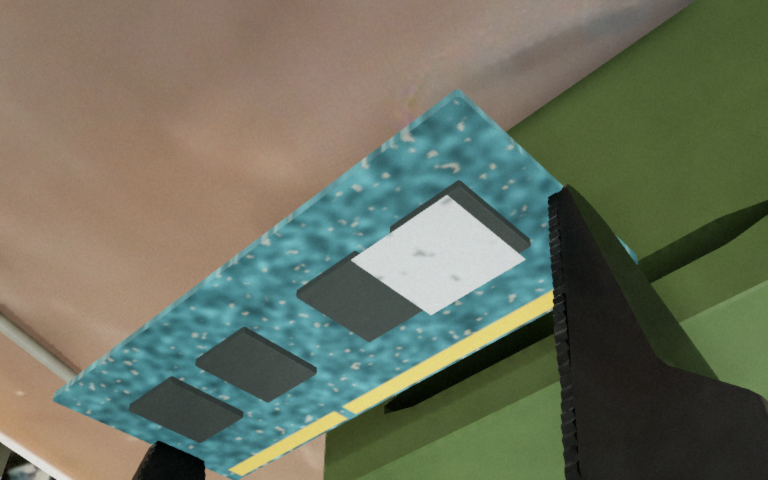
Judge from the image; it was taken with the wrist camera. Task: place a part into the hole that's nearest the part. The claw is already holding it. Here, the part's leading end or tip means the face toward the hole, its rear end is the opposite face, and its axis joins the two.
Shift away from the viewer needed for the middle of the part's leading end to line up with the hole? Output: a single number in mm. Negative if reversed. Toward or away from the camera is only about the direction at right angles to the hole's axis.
7
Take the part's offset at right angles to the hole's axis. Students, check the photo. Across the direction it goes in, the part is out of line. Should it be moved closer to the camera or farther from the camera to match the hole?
Farther
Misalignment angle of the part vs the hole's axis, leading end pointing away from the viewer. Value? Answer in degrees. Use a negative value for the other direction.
1
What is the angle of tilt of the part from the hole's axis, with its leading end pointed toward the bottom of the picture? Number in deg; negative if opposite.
-1
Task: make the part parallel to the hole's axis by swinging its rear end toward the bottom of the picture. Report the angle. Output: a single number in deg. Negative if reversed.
-1
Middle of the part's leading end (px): [405, 386]
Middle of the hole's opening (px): [553, 320]
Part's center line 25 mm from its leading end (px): [252, 294]
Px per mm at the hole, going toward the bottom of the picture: 6.7
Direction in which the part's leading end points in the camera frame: [0.69, 0.50, 0.52]
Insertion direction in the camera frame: [0.69, 0.51, 0.51]
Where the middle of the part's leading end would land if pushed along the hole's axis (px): [505, 448]
